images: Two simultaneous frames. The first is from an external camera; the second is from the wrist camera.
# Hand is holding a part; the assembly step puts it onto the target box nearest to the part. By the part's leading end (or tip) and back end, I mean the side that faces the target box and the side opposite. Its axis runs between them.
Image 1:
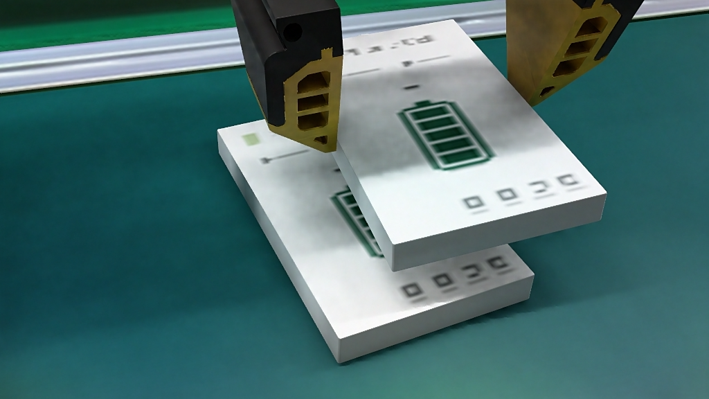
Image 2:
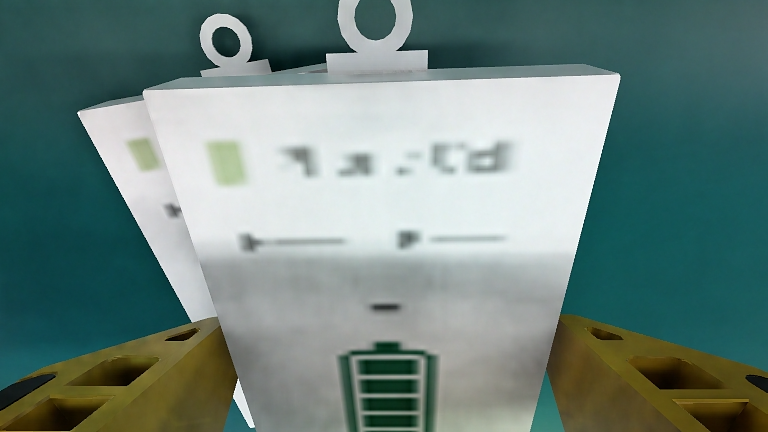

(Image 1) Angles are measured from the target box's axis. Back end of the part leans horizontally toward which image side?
Left
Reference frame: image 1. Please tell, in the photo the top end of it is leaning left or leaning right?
left
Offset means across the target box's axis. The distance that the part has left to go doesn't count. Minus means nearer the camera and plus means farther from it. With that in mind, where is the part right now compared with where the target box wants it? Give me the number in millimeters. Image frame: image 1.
+15 mm
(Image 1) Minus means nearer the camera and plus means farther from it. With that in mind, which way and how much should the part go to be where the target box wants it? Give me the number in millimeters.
-15 mm
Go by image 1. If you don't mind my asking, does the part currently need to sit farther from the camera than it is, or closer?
closer
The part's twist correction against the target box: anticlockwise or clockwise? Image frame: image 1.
The twist correction is anticlockwise.
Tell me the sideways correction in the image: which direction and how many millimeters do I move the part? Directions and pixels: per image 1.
Left, 25 mm
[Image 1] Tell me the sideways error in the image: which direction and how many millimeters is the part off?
Right, 25 mm
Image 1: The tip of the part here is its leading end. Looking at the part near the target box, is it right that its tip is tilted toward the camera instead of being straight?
No
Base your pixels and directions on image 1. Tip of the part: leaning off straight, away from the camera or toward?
Away
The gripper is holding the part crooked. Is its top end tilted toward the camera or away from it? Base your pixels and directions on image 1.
toward
